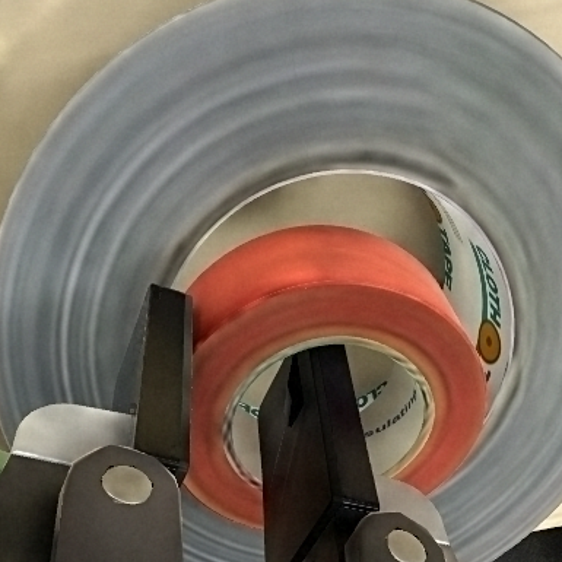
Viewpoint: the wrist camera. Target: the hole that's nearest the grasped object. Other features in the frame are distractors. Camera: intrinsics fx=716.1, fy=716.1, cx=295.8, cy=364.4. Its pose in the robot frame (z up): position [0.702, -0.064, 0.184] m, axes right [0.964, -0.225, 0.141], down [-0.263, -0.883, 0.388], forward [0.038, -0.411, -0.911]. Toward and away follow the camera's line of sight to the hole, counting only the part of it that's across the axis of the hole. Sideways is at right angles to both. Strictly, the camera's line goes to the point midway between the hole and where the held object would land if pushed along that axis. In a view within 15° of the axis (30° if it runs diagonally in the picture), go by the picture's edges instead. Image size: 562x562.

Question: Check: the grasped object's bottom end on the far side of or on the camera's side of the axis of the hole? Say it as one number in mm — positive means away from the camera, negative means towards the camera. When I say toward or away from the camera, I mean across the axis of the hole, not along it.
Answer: -9.3
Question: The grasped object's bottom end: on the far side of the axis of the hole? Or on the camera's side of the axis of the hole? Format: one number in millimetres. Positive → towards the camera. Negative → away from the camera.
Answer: 9.3
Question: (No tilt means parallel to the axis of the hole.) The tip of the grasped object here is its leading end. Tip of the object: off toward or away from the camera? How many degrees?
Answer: Toward, 11°
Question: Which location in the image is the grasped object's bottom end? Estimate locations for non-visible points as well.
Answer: [310, 360]
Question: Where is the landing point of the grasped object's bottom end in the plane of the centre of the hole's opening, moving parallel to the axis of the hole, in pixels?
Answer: [298, 332]
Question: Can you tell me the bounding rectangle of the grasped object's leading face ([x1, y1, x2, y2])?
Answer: [161, 223, 451, 467]
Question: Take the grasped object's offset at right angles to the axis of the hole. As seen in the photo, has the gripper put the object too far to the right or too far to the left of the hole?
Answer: It has put it too far to the left.
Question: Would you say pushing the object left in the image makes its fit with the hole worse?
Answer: Yes
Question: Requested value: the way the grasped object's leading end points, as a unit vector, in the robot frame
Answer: [0.06, 0.20, -0.98]
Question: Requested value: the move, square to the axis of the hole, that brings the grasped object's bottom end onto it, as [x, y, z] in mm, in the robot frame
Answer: [6.9, -8.1, 0.0]
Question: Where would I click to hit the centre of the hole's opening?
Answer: [339, 359]
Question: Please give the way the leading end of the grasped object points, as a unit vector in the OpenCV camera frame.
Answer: [-0.12, -0.58, 0.81]
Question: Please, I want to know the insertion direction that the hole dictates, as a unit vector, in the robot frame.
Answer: [0.00, 0.00, -1.00]
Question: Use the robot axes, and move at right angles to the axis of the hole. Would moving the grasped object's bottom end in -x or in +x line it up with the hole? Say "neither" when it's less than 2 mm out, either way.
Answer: +x
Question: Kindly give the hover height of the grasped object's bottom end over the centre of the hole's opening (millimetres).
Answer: 15.0
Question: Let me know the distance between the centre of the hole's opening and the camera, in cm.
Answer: 14.9 cm
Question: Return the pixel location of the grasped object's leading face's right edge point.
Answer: [450, 304]
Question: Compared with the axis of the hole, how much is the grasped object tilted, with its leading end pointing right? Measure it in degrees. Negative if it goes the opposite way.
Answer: 6
